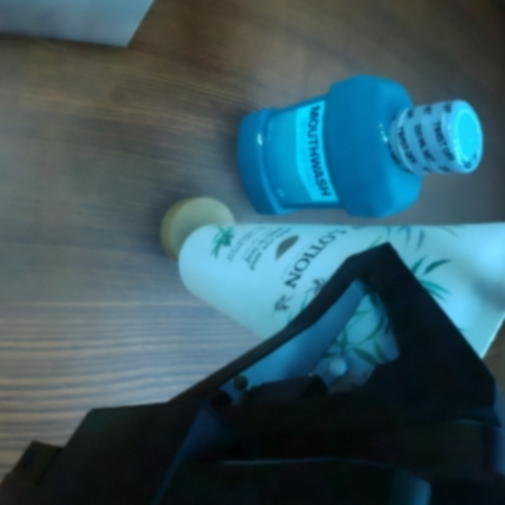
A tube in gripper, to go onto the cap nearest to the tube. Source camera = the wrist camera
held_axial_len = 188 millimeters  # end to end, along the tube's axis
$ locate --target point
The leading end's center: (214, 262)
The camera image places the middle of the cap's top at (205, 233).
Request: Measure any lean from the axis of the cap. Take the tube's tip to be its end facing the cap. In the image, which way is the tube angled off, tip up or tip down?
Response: Tip down
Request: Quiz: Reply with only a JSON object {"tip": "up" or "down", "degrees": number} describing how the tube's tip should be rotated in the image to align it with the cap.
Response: {"tip": "up", "degrees": 2}
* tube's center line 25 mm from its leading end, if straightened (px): (232, 267)
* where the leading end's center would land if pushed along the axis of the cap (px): (209, 261)
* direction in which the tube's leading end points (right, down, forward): [-0.54, -0.08, 0.84]
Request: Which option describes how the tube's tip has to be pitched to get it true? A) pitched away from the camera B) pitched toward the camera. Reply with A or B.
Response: B
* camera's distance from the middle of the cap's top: 25.1 cm
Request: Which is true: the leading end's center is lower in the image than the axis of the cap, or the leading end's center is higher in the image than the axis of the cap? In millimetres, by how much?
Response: 16.7 mm lower
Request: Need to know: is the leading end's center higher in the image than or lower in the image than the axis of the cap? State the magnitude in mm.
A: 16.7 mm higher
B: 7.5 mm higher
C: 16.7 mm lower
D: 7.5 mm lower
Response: C
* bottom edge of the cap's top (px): (198, 270)
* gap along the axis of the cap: 7.5 mm
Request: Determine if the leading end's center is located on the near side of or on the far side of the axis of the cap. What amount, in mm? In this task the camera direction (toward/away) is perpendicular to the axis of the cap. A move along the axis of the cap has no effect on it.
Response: 6.8 mm to the far side
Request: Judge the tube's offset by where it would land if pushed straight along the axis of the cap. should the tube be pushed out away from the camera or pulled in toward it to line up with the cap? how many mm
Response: pulled in toward the camera, 6.8 mm
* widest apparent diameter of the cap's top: 74 px
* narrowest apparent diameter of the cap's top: 67 px
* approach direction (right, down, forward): [-0.59, -0.11, 0.80]
